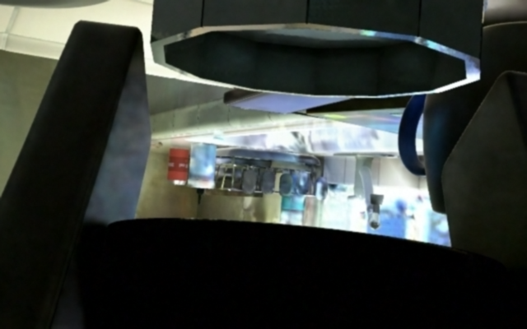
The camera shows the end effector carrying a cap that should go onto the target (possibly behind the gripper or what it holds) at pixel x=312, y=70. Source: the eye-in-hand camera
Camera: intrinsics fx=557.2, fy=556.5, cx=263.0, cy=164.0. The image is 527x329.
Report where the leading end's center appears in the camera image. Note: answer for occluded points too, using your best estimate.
[299, 251]
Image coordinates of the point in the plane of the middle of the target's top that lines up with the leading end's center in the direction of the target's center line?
[312, 69]
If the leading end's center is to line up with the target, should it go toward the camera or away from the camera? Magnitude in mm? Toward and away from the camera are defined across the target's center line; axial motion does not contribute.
Away, 1 mm
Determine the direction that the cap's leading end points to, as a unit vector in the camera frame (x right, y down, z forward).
[0.11, -0.96, 0.24]
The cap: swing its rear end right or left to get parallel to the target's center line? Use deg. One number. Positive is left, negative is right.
-1.0
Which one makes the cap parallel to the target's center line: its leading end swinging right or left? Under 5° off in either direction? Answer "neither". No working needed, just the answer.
neither
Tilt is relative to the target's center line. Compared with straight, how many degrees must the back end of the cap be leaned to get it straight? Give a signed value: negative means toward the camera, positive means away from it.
+12.1°
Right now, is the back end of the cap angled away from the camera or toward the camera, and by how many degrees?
Toward the camera, 12.1 degrees
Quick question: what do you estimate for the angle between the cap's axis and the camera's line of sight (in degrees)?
84.5°
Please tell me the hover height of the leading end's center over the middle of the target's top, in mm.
21 mm
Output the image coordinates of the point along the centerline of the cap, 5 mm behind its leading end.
[295, 295]
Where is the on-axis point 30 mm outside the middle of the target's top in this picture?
[293, 325]
